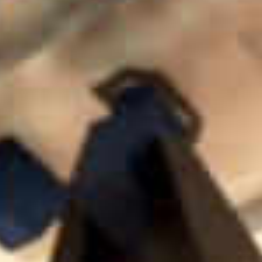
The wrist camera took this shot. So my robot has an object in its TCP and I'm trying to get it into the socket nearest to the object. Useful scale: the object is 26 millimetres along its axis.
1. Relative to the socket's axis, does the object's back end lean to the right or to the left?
Left
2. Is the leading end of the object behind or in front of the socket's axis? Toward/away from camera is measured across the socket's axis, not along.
In front
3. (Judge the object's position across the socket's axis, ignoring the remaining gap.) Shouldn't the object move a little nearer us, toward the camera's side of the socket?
No
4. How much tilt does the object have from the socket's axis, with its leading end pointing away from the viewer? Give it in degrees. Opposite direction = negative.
-1
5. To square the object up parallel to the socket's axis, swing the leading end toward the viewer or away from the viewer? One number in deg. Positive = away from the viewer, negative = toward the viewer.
1
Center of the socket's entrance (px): (153, 112)
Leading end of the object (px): (156, 114)
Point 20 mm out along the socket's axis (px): (138, 185)
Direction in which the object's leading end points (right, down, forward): [0.21, -0.56, 0.80]
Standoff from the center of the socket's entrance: 3 mm
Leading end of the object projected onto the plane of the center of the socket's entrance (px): (158, 104)
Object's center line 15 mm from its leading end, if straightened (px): (146, 170)
